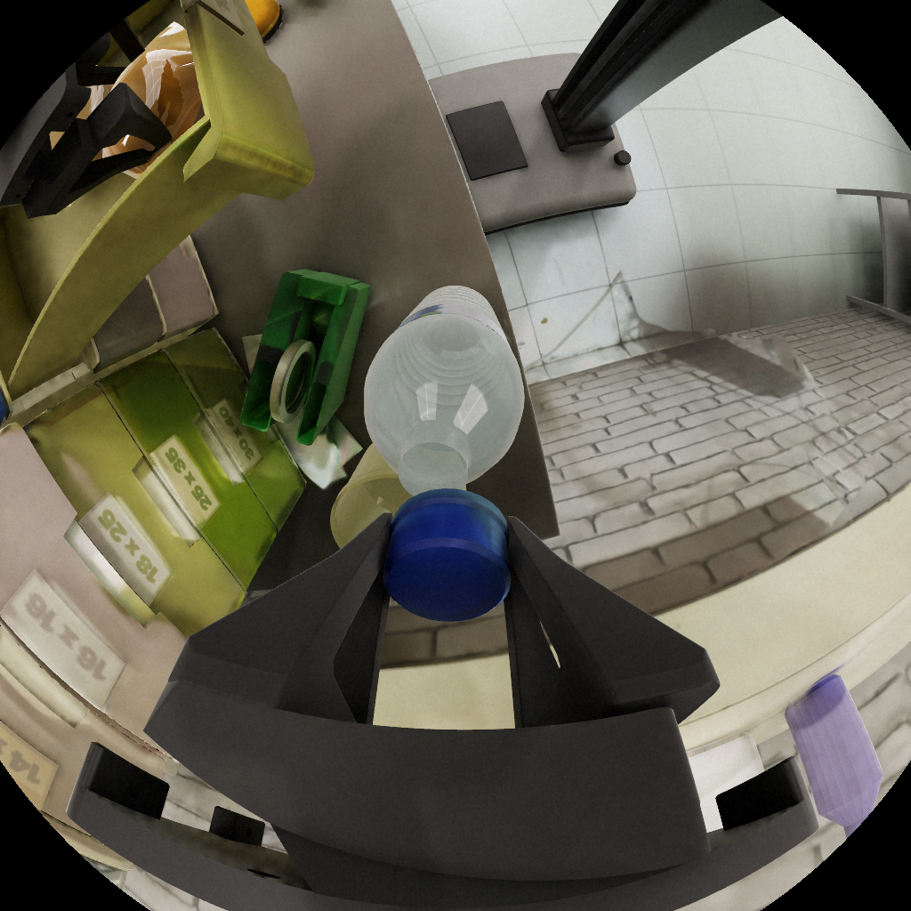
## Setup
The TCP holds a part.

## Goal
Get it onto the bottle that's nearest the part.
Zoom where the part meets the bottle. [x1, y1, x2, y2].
[290, 360, 550, 620]
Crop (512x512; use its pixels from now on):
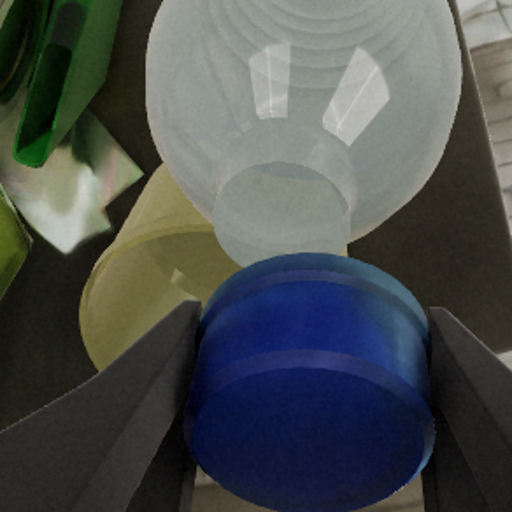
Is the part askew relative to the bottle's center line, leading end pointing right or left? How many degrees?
0°
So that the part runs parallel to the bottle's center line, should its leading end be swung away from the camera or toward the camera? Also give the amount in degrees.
0°
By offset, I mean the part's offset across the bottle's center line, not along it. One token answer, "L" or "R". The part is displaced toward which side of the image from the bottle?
R
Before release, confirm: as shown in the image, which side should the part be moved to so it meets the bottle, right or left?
Left
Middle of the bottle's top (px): (281,223)
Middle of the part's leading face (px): (313,348)
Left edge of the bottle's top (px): (211,216)
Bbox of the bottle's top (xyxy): [211, 162, 351, 278]
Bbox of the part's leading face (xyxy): [198, 252, 430, 425]
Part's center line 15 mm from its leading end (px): (309,421)
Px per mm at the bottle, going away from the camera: 4.5
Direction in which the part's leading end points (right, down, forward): [0.02, -0.50, 0.87]
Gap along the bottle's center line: 32.5 mm
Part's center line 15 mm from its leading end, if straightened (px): (309,422)
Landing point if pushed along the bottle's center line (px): (320,229)
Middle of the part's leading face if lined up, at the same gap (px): (265,341)
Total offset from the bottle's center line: 7.4 mm
